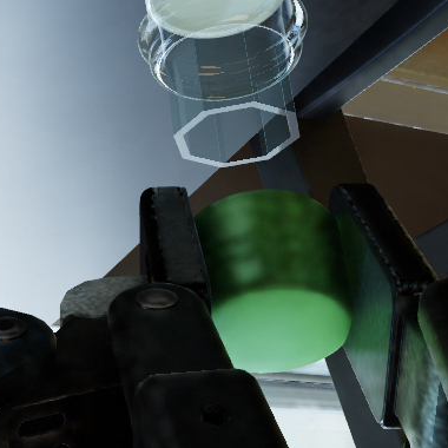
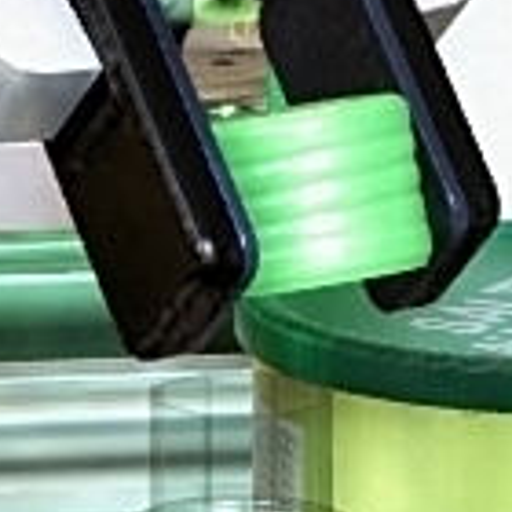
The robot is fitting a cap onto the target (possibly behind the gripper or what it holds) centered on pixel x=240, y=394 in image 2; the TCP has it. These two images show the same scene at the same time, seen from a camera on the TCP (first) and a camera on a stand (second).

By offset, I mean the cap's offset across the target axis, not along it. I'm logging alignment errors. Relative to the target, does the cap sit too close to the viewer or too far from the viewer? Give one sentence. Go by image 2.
It sits too close to the viewer.

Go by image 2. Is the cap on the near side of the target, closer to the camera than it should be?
Yes

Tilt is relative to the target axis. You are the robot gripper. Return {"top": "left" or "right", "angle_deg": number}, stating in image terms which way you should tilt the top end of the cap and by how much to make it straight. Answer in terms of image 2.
{"top": "right", "angle_deg": 9}

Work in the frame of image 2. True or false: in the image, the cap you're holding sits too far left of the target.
False

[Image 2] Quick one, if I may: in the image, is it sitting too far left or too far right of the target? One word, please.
right

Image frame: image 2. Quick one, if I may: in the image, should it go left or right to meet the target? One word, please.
left

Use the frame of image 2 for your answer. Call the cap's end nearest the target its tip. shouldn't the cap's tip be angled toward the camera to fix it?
no
